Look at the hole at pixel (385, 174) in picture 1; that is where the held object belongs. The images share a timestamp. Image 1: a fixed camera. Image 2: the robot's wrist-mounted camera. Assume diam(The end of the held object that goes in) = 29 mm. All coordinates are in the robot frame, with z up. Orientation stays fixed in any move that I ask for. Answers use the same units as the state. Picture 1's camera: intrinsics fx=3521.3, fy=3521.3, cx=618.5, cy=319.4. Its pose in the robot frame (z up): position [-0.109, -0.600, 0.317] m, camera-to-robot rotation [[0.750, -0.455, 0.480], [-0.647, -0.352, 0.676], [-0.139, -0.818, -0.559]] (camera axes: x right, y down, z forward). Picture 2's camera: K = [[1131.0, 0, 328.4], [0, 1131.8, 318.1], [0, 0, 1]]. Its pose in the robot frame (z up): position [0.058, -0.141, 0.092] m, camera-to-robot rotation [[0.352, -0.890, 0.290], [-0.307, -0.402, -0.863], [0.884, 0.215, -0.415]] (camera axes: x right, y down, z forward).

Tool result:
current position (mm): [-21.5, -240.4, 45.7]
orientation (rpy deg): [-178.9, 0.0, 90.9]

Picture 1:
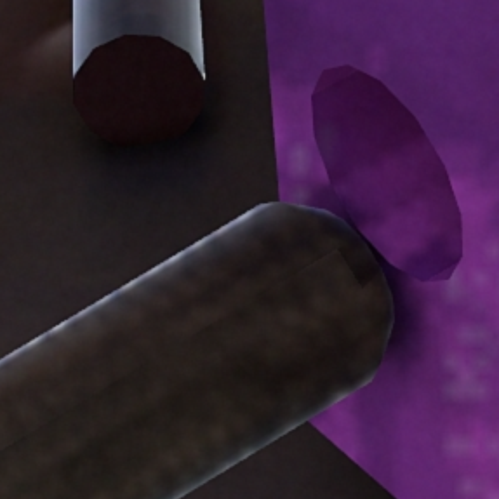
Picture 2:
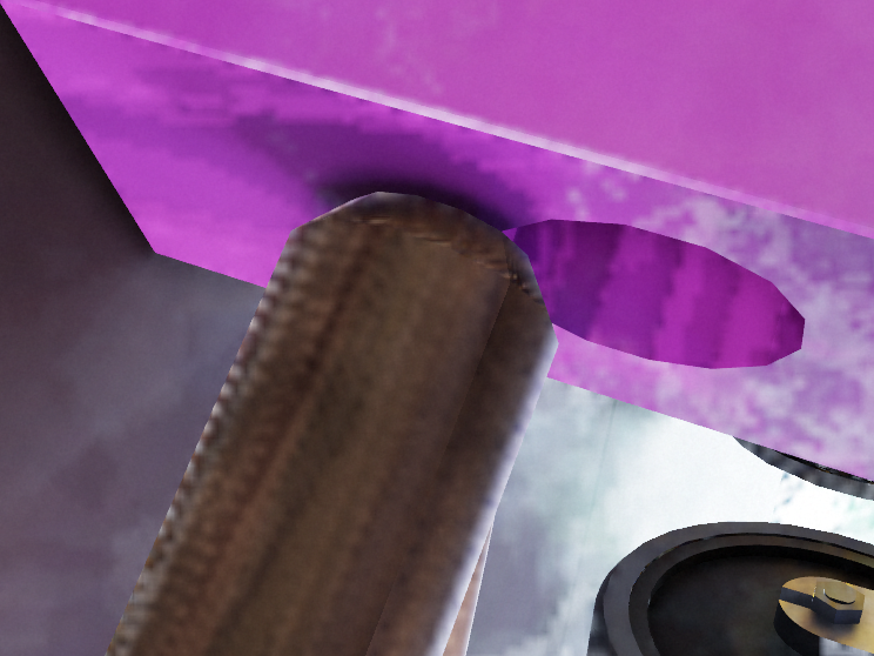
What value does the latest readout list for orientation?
[-178.9, 0.0, 90.9]

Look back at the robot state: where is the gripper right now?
[-21.5, -240.4, 45.7]

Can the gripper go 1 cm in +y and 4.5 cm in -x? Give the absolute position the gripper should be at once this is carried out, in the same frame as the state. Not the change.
[-66.5, -230.4, 45.7]
